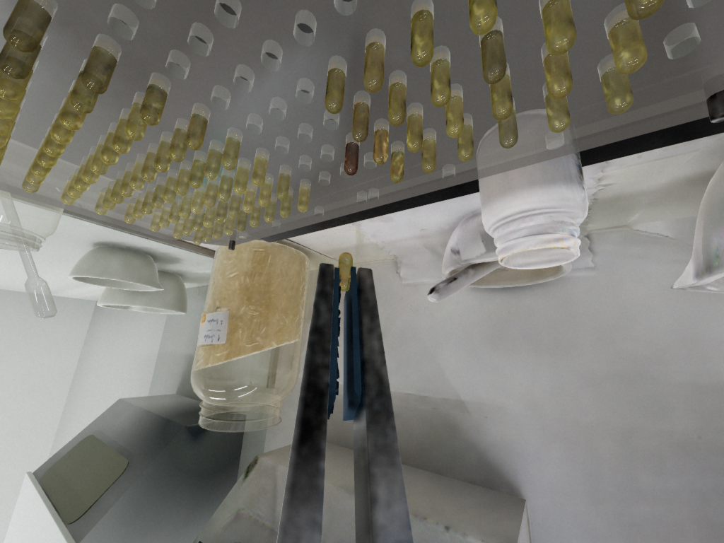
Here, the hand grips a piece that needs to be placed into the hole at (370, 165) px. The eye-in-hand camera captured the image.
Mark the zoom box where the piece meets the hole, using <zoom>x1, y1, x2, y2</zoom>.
<zoom>220, 100, 450, 330</zoom>
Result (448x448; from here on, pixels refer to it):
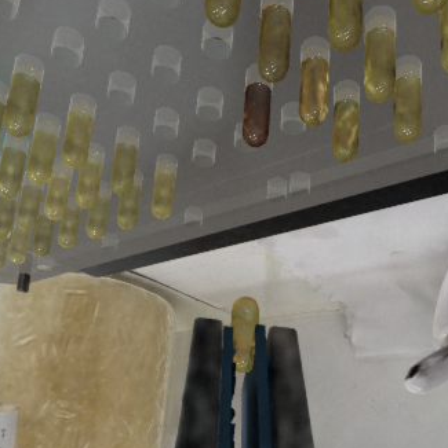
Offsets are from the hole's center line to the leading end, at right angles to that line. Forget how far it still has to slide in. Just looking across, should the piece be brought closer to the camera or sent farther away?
farther away
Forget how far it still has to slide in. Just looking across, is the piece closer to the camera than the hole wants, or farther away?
closer
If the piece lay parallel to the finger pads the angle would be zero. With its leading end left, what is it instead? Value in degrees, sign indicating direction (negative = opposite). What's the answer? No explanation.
0.0
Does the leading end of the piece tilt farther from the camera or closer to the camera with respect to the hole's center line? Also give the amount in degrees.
23.4° farther
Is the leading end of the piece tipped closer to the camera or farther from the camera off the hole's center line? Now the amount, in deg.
23.4° farther
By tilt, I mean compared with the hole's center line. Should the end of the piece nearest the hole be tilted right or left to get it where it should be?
right
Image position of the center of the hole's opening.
(292, 127)
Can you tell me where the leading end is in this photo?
(245, 299)
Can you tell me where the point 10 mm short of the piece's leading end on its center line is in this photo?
(244, 333)
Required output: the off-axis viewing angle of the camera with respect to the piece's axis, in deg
47.9
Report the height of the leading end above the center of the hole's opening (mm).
49.4
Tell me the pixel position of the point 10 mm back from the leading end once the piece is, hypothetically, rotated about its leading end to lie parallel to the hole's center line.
(242, 342)
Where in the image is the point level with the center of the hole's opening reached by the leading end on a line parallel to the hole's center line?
(259, 113)
